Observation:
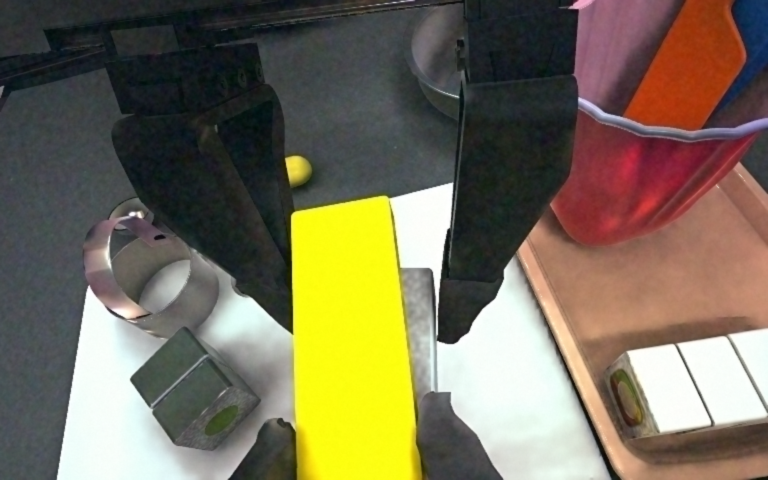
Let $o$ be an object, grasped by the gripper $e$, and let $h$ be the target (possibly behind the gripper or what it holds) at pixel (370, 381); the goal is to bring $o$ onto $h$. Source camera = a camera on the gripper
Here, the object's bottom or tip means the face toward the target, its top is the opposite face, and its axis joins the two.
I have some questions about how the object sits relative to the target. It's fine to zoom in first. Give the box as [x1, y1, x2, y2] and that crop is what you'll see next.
[120, 40, 560, 480]
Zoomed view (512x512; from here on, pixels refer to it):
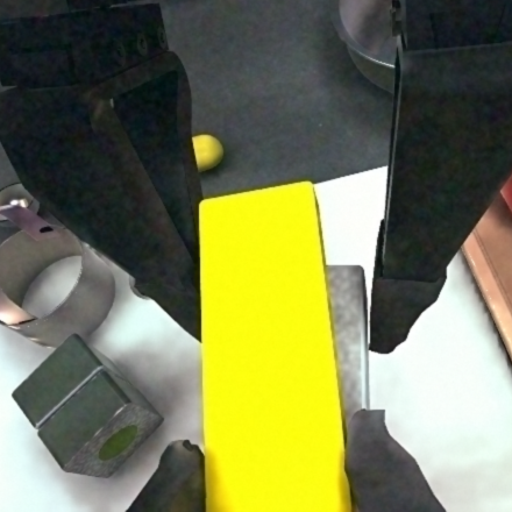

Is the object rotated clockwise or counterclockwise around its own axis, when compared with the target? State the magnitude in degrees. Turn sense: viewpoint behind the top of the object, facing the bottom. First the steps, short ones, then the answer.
Across its bottom, its midline runs from (218, 382) to (340, 365)
Matched to the target, that would run from (218, 372) to (340, 376)
So it's rolled about 9° counterclockwise
=> Counterclockwise, 9°

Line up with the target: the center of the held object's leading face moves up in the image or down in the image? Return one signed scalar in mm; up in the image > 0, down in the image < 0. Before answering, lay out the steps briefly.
Bottom at (278, 374), target at (291, 397)
Gap along the axis ≈ 20.8 mm
Pushed straight on, it lands at (294, 397)
Its miss has a component of 0.4 px down in the image
Scale that way ≈ 4.35 px/mm
Offset = 0.4 / 4.35 = 0.1 mm
=> 0.1

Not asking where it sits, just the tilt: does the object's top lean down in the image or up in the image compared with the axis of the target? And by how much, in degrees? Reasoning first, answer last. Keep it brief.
Bottom at (278, 374)
10 mm back along its center line: (268, 365)
If it were straight, that would be at (268, 360)
The difference has a component of 5.3 px down in the image
At about 5.39 px/mm, that's 5.3 / 5.39 = 1.0 mm
Its top leans asin(1.0 / 10) = 6° that way, so its bottom points up in the image
=> Down, 6°
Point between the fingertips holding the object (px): (276, 429)
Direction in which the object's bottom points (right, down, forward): [0.14, 0.41, 0.90]
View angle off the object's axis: 14°
